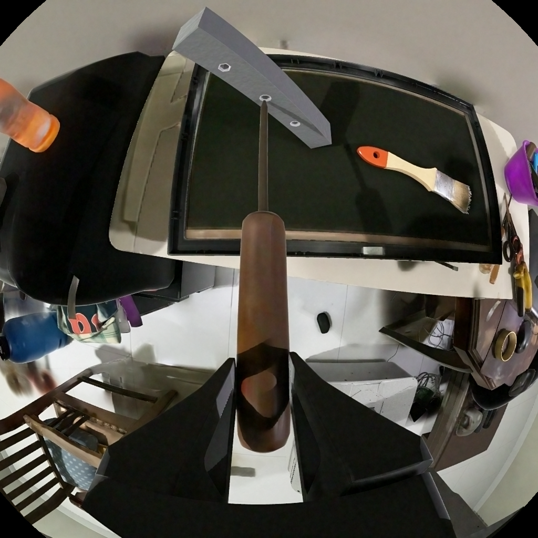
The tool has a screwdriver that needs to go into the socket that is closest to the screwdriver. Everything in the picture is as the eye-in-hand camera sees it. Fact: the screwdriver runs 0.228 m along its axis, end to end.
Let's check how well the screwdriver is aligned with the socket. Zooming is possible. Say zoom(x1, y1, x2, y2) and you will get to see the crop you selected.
zoom(200, 70, 300, 170)
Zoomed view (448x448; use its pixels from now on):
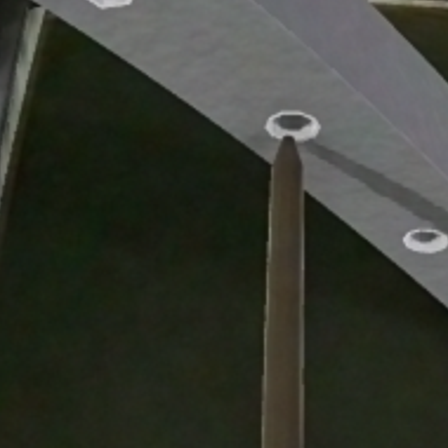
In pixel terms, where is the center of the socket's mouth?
(292,126)
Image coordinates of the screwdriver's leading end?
(288,139)
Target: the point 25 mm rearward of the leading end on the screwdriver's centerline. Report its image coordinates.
(286,224)
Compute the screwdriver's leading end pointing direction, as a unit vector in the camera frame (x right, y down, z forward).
[0.00, -0.97, 0.26]
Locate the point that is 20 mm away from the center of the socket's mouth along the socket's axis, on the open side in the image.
(289,212)
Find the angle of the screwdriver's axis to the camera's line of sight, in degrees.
35
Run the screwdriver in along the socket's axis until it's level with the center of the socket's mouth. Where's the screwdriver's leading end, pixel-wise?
(288,131)
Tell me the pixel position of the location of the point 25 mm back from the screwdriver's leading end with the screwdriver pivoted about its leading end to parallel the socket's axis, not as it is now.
(283,249)
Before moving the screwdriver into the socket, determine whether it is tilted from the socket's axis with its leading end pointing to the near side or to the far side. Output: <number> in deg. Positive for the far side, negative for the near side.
15
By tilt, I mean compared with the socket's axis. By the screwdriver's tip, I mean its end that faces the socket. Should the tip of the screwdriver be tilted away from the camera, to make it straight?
No
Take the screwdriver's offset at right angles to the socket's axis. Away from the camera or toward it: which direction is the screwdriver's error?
Away from the camera.
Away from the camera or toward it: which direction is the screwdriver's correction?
Toward the camera.
